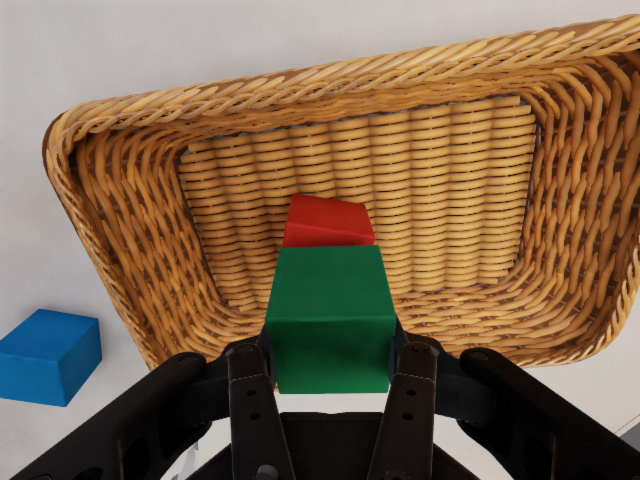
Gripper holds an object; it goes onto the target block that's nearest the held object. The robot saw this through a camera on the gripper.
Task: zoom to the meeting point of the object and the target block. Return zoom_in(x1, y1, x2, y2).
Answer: zoom_in(220, 210, 420, 410)
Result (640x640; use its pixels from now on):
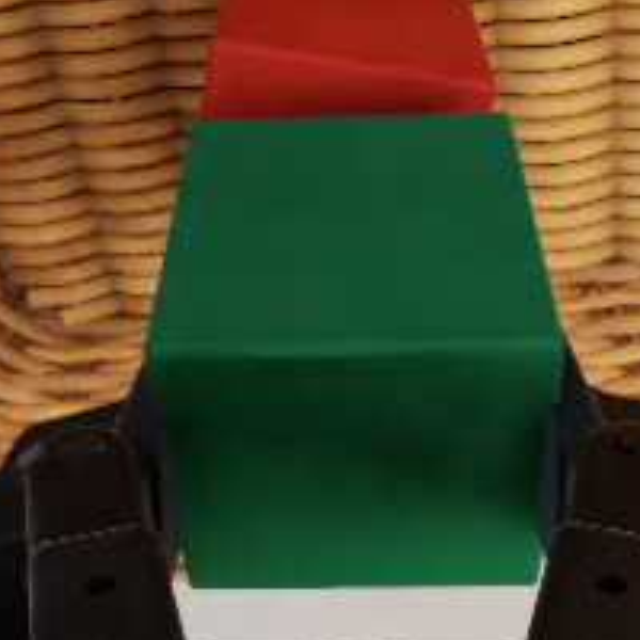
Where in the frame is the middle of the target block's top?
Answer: (331,186)
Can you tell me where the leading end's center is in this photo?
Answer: (354,232)
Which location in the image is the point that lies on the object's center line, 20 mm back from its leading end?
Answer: (355,316)
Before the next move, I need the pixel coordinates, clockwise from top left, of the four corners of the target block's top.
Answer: (208,39), (501,83), (439,314), (178,279)
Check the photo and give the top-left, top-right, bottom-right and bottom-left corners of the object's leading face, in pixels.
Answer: (191,117), (510,107), (497,332), (221,337)
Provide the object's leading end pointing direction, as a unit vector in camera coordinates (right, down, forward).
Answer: [0.02, -0.54, 0.84]
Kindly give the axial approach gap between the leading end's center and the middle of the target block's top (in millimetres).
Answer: 11.0 mm
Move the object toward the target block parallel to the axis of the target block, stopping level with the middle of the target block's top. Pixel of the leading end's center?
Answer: (352,197)
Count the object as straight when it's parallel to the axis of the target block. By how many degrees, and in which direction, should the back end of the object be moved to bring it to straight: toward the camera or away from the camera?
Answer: 6°, toward the camera
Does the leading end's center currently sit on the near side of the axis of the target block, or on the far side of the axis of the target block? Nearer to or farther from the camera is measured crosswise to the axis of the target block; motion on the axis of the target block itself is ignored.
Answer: Far side
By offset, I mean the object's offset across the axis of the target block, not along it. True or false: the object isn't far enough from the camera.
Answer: False
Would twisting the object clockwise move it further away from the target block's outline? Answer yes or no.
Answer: No
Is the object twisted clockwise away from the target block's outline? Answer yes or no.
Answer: No
